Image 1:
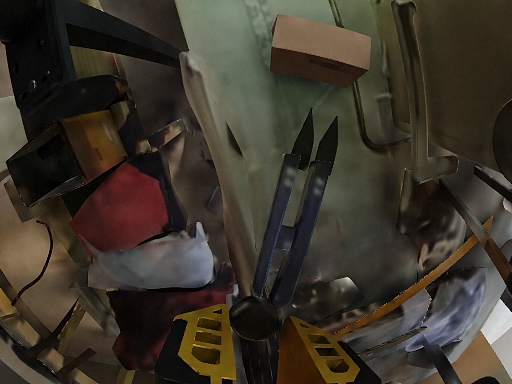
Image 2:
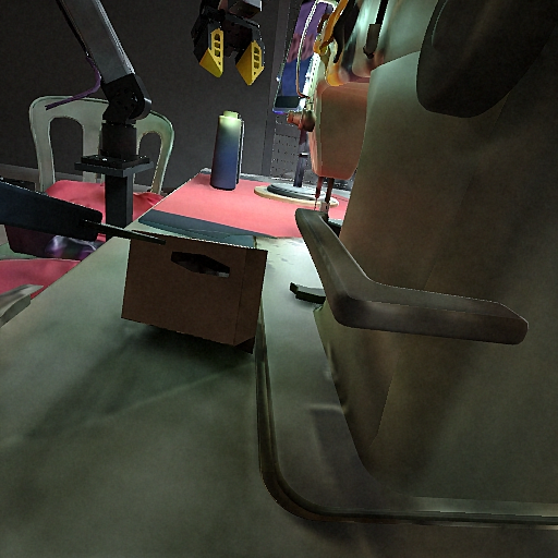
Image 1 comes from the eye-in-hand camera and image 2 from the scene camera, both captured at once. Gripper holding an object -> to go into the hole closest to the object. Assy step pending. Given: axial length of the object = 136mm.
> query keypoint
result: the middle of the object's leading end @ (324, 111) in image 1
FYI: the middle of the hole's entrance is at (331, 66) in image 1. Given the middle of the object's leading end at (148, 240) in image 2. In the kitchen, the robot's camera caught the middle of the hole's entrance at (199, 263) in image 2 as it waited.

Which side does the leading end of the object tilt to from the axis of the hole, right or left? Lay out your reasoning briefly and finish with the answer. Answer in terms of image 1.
Leading end at (324, 111)
50 mm back along its center line: (301, 203)
If it were straight, that would be at (307, 203)
The difference has a component of 5.7 px left
At about 1.9 px/mm, that's 5.7 / 1.9 = 3.0 mm
Its tail end leans asin(3.0 / 50) = 3° that way, so its leading end points right
Answer: right

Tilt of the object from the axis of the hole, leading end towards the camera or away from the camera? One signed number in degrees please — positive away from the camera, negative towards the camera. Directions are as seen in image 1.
6

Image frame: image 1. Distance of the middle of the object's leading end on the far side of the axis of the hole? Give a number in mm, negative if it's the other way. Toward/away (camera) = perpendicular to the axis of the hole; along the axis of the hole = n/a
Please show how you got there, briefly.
Image 1: leading end at (324, 111), hole at (331, 66)
Image 2: leading end at (148, 240), hole at (199, 263)
Let g be the gap along the axis, d the offset away from image 1's camera, and s the offset to the right in image 1
s ≈ -0.4 mm
In image 1 it looks 24.6 mm out along the axis: 0.91 g + 0.42 d = 24.6
In image 2 it looks -7.2 mm across the axis (down is positive): 1.0 d - 0.08 s = -7.2
Solving: g = 30.4 mm, d = -7.2 mm
Answer: -7.2

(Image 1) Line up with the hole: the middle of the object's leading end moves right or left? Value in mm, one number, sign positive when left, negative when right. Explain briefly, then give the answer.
Leading end at (324, 111), hole at (331, 66)
Gap along the axis ≈ 30.4 mm
Pushed straight in, it lands at (331, 61)
Its miss has a component of 0.7 px left
Scale that way ≈ 1.75 px/mm
Offset = 0.7 / 1.75 = 0.4 mm
Answer: -0.4
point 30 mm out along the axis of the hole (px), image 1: (324, 114)
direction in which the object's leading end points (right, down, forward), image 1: [0.26, -0.97, -0.05]
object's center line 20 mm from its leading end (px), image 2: (96, 227)
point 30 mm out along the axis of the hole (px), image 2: (151, 262)
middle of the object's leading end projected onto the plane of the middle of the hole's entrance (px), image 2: (197, 245)

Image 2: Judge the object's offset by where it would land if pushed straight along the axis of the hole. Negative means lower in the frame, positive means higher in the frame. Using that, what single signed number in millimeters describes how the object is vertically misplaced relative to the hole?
+7.2 mm

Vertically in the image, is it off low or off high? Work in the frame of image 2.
High

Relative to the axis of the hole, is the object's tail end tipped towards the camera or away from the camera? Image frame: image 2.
away
